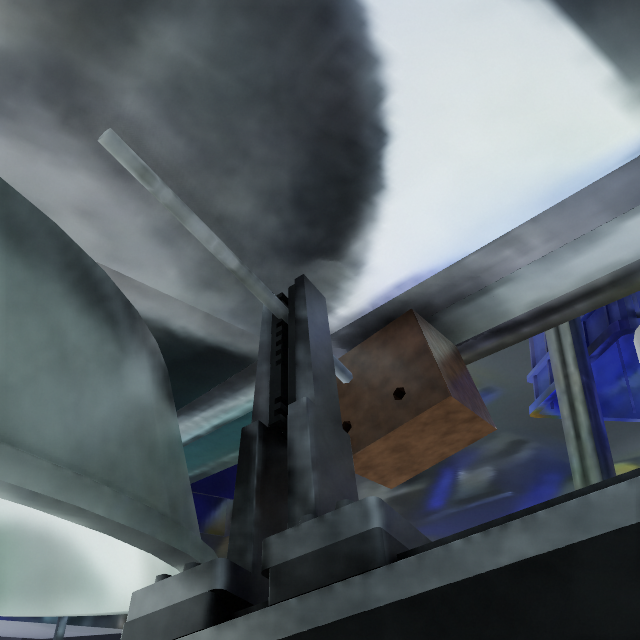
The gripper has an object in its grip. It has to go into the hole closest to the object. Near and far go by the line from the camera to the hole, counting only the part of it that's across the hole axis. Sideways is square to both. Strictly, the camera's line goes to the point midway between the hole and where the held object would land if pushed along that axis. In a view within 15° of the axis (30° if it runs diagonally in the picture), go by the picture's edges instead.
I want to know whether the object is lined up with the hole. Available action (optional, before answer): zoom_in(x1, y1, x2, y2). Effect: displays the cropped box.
zoom_in(310, 340, 410, 440)
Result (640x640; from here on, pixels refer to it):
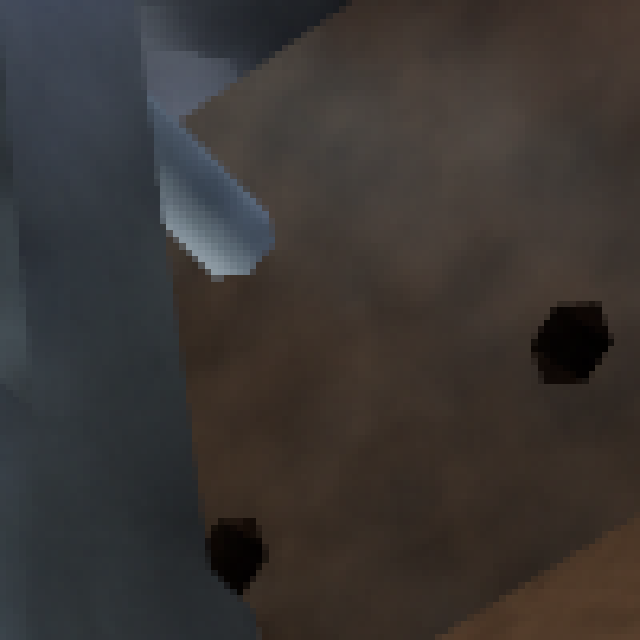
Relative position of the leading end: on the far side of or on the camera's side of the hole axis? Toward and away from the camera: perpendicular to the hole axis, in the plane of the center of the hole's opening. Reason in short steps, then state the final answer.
Leading end at (242, 245), hole at (570, 343)
Gap along the axis ≈ 21.9 mm
Pushed straight in, it lands at (466, 382)
Its miss has a component of 67.9 px away from the camera
Scale that way ≈ 13.97 px/mm
Offset = 67.9 / 13.97 = 4.9 mm
Final answer: far side
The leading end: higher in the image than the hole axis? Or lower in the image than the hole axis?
lower
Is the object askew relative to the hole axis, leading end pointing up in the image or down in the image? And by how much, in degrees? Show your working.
Leading end at (242, 245)
10 mm back along its center line: (137, 140)
If it were straight, that would be at (128, 175)
The difference has a component of 34.3 px up in the image
At about 19.38 px/mm, that's 34.3 / 19.38 = 1.8 mm
Its rear end leans asin(1.8 / 10) = 10° that way, so its leading end points down in the image
Final answer: 10° down
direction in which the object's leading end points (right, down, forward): [0.57, 0.60, 0.56]
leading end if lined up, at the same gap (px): (350, 200)
